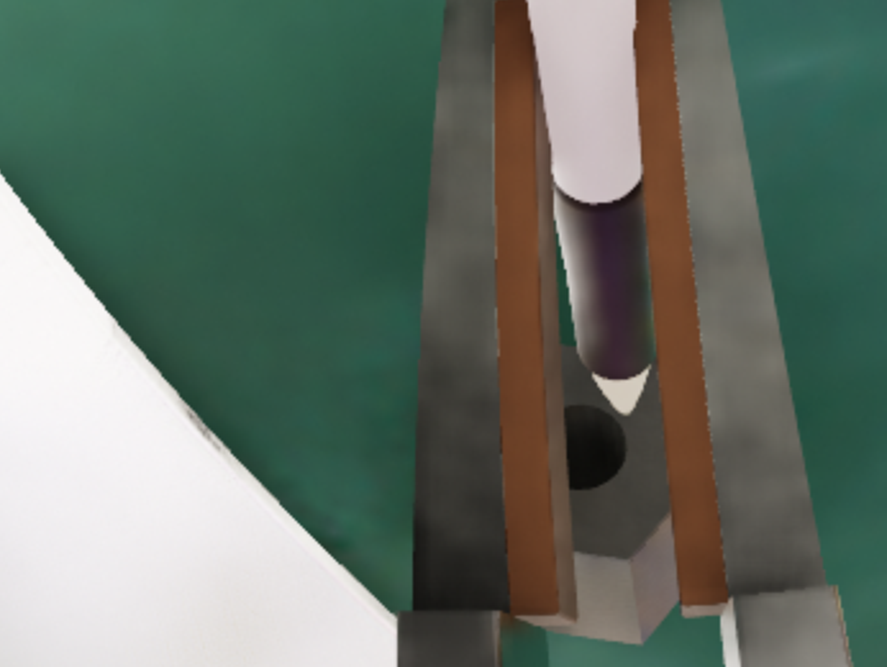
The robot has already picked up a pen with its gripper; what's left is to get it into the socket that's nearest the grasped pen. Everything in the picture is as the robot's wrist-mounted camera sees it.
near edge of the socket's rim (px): (585, 489)
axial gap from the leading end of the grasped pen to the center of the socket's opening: 1.9 mm
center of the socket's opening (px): (579, 446)
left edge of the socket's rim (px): (533, 452)
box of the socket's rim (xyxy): [533, 404, 626, 489]

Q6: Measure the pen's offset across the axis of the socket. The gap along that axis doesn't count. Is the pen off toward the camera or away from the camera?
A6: away from the camera

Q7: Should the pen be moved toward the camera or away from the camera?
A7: toward the camera
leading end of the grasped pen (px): (625, 413)
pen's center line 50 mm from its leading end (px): (602, 212)

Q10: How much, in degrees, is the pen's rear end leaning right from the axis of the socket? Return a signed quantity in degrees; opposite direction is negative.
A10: -0.6

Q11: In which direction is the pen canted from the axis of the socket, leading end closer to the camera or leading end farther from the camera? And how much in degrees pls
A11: farther, 0.3°
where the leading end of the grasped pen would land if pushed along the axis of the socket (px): (626, 419)
